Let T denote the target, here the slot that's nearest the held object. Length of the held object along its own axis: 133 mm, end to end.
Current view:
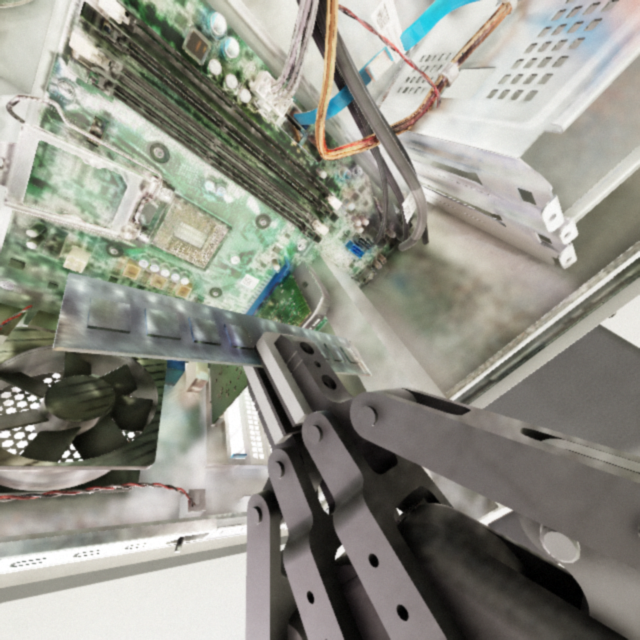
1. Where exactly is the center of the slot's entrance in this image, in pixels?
x=357, y=356
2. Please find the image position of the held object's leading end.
x=357, y=356
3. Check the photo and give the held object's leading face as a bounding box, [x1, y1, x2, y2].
[344, 338, 372, 376]
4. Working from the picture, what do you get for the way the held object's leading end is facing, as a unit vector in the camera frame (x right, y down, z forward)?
[0.68, 0.19, 0.71]
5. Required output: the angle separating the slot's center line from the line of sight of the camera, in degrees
42°
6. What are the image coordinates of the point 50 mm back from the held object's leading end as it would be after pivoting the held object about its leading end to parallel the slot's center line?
x=294, y=330
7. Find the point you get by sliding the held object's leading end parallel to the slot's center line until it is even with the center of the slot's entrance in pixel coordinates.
x=362, y=358
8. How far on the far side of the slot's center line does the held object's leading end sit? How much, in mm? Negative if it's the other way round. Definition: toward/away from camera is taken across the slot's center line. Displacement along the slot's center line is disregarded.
-4.7
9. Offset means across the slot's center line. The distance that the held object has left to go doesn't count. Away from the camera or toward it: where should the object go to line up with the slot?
Away from it
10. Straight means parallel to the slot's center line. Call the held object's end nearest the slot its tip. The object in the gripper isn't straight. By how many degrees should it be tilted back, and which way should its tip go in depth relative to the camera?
7°, tip toward the camera
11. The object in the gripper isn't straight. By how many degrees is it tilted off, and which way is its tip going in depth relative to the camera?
7°, tip away from the camera
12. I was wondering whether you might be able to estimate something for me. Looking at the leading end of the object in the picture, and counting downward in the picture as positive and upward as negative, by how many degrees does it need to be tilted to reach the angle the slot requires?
+8°
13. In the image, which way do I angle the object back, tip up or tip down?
Tip down
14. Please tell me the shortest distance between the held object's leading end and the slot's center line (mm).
4.7 mm
